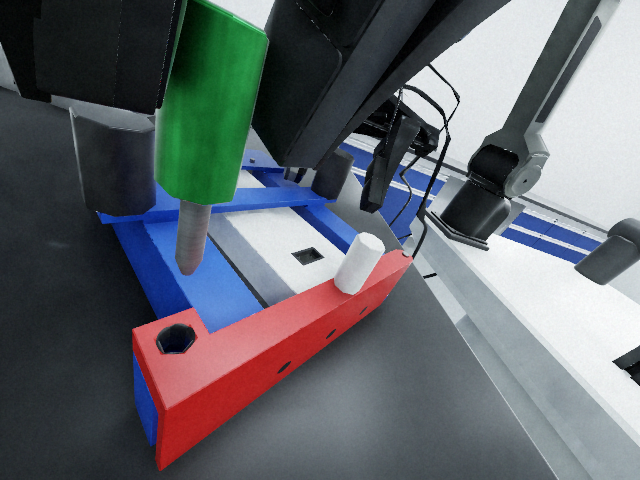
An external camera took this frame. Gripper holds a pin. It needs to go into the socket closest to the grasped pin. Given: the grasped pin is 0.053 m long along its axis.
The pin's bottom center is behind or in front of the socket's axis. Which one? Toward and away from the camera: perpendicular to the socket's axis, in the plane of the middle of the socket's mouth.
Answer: Behind
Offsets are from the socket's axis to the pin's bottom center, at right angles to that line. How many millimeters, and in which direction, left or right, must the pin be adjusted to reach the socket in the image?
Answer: 0.6 mm, left
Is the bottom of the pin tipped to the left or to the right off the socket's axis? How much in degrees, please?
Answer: 0°
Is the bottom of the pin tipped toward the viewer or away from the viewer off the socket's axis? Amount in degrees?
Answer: Away, 1°
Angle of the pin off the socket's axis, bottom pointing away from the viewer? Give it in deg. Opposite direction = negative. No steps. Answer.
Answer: 1
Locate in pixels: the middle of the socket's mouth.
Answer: (176, 338)
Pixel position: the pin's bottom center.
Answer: (187, 272)
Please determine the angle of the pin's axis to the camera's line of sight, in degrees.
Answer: 45°
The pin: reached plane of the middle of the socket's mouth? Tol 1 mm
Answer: No
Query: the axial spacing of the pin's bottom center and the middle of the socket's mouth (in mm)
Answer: 19.5 mm
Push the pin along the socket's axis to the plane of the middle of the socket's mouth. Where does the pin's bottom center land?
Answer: (181, 320)
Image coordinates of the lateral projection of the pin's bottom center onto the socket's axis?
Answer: (182, 289)
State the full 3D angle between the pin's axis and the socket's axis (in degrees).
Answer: 1°
